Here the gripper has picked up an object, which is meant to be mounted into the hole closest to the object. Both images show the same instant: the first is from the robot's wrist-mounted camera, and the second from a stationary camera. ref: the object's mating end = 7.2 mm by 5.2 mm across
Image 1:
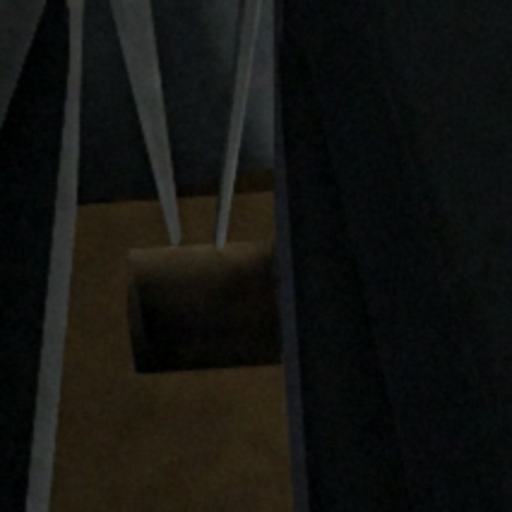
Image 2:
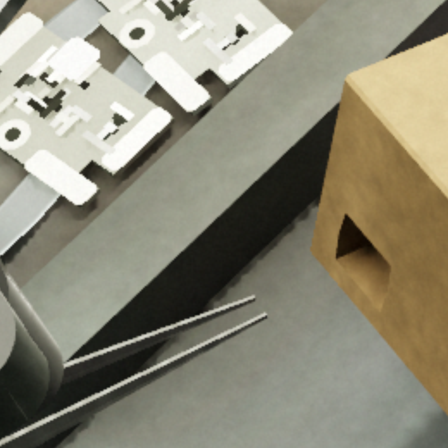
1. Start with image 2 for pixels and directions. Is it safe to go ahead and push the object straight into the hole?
Not yet. Swing the object's back end 5° towards the camera, pivoting on its leading end. Twist it 9° counterclockwise, as seen from its back end. Then guide it straight in.
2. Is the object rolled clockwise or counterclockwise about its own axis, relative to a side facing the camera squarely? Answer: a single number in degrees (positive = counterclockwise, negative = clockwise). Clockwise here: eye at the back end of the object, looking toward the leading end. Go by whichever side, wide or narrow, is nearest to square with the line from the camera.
23
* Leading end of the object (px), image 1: (197, 240)
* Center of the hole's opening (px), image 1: (204, 306)
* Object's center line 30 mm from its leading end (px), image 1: (193, 54)
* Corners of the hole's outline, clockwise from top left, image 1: (123, 250), (277, 239), (288, 364), (130, 374)
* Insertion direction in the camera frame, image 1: [0.08, 0.38, 0.92]
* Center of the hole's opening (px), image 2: (363, 262)
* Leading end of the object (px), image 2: (260, 306)
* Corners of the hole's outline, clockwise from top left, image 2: (343, 210), (392, 267), (382, 314), (333, 257)
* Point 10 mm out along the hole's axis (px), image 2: (303, 288)
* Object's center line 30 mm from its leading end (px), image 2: (67, 394)
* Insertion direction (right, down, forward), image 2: [0.82, -0.33, 0.47]
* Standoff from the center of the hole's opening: 17 mm
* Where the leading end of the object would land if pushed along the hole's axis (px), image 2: (363, 262)
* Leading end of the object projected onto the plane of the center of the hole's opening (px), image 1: (204, 307)
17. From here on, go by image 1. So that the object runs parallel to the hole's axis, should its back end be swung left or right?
Left
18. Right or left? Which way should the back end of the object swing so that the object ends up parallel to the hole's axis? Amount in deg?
Left, 2°
